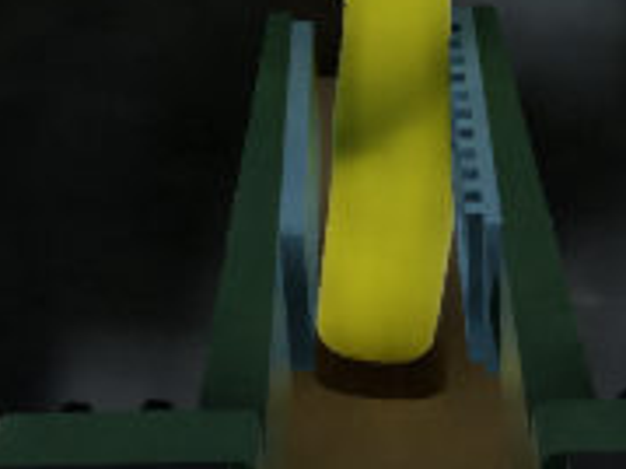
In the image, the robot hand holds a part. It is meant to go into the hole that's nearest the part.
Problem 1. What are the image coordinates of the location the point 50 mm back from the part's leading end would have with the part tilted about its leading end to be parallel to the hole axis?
(389, 114)
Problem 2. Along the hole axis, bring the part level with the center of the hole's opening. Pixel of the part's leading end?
(378, 355)
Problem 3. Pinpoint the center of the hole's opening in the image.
(380, 363)
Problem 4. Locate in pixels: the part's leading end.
(379, 351)
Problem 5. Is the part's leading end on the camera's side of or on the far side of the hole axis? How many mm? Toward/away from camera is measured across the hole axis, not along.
far side, 1.6 mm
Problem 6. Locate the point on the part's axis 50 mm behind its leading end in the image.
(389, 112)
